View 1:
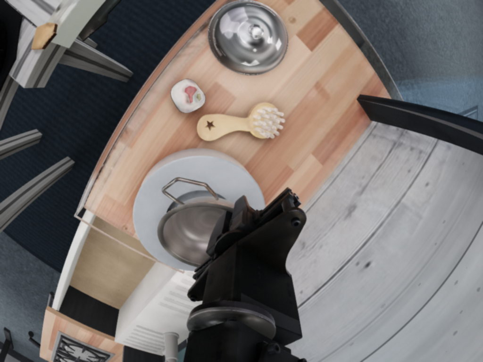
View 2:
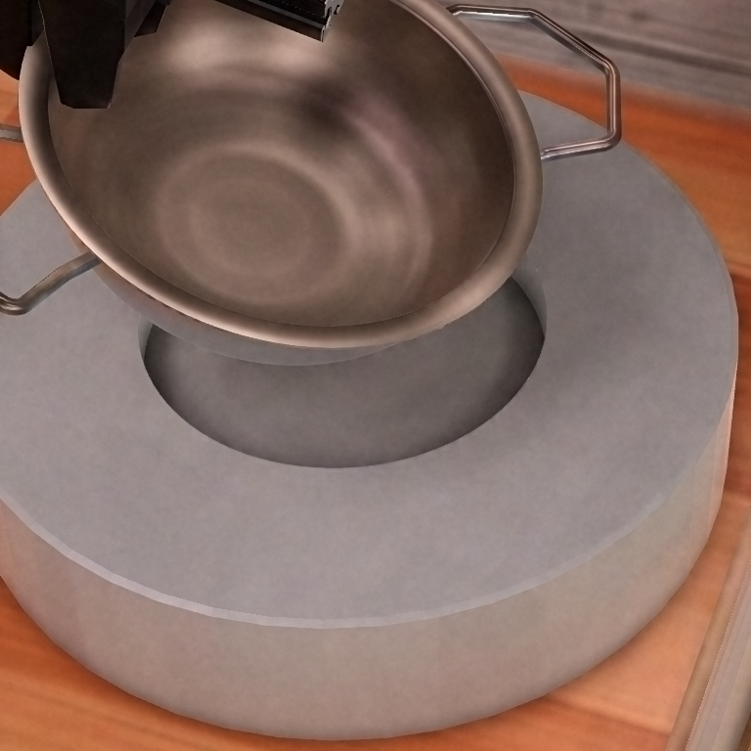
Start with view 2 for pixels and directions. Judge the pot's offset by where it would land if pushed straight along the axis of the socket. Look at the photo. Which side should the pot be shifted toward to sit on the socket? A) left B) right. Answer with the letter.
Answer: B
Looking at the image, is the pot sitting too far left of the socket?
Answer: Yes
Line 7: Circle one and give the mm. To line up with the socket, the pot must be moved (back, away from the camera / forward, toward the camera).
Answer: Forward, toward the camera, 7 mm
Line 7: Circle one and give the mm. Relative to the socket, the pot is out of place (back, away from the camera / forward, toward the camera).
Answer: Back, away from the camera, 7 mm
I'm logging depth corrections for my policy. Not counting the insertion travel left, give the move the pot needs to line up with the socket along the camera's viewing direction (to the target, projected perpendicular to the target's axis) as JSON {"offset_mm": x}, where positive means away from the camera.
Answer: {"offset_mm": -7}
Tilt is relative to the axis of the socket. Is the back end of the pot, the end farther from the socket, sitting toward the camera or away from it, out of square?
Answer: Toward the camera
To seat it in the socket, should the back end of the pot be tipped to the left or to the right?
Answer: left
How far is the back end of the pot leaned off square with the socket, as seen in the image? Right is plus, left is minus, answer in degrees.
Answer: 16°
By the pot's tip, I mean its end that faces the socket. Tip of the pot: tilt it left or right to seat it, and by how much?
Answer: Right by 16°
